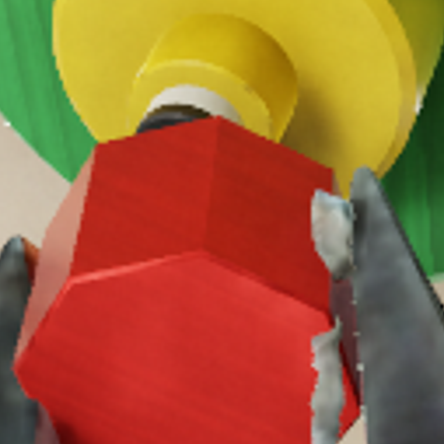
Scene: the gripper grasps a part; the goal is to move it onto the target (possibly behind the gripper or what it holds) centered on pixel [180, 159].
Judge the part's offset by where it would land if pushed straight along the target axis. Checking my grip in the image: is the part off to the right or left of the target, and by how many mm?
Right, 4.3 mm

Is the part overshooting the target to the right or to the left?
right

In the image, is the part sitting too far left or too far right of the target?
Right

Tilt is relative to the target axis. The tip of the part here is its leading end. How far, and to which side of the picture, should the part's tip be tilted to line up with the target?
11° to the right

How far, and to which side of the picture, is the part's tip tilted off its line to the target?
11° to the left

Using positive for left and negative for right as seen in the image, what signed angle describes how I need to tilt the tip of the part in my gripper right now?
-11°

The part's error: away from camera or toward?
Toward the camera.

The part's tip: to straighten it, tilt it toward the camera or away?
Toward, by 8°.
